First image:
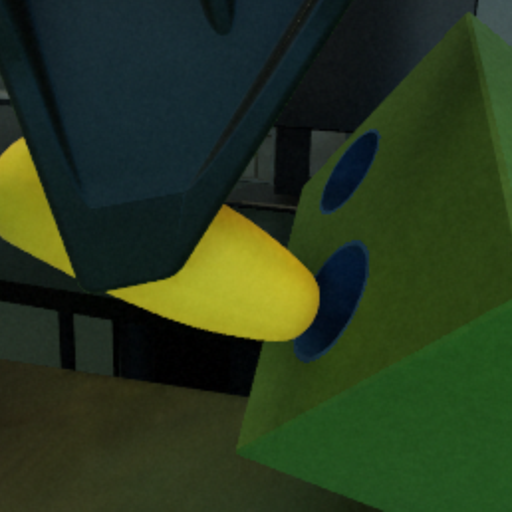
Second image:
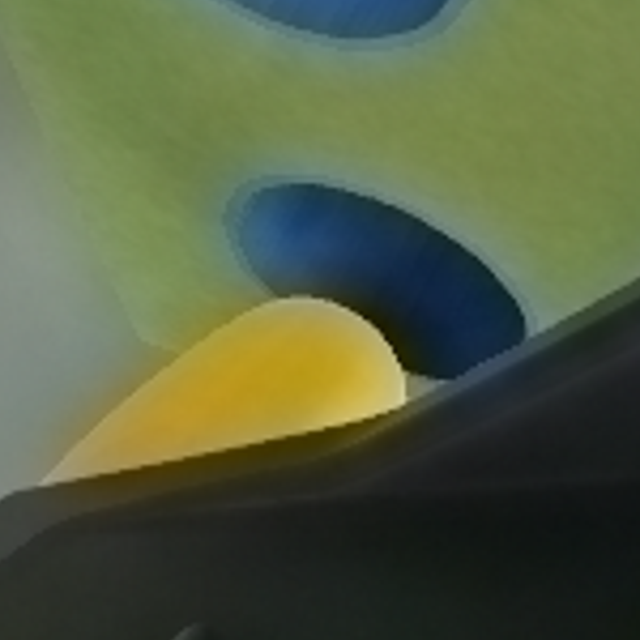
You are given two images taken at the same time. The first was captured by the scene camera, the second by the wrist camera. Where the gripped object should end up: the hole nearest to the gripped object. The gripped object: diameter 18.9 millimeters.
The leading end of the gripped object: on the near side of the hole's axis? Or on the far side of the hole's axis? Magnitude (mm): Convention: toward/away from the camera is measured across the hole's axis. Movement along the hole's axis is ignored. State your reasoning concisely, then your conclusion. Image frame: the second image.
The second image: leading end at [354, 328], hole at [379, 287]
The first image: leading end at [313, 314], hole at [329, 298]
Let g be the gap along the axis, d the offset away from the second image's camera, and s the offset to the right in the second image
s ≈ -0.2 mm
In the second image it looks 3.0 mm out along the axis: 0.89 g + 0.46 d = 3.0
In the first image it looks 3.4 mm across the axis (down is positive): 0.96 d - 0.28 s = 3.4
Solving: g = 1.6 mm, d = 3.5 mm
Answer: 3.5 mm to the far side
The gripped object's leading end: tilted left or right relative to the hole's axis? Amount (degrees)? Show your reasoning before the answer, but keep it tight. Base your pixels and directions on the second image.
Leading end at [354, 328]
10 mm back along its center line: [266, 448]
If it were straight, that would be at [283, 458]
The difference has a component of 20.0 px left
At about 16.55 px/mm, that's 20.0 / 16.55 = 1.2 mm
Its back end leans asin(1.2 / 10) = 7° that way, so its leading end points right
Answer: 7° right
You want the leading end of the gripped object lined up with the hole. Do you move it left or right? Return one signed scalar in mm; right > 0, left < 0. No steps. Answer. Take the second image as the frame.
0.2
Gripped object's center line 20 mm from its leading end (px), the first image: [198, 261]
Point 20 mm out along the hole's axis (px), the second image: [229, 560]
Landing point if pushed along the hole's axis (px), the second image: [365, 309]
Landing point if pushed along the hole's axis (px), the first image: [321, 318]
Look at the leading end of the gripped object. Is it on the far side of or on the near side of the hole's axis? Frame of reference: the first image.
Near side
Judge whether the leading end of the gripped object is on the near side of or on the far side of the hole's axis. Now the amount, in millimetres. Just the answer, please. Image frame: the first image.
0.8 mm to the near side
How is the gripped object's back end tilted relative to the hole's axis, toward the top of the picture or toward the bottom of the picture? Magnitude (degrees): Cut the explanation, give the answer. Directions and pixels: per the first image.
2° down
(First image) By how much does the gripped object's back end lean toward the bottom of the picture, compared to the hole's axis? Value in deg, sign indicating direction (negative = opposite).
2
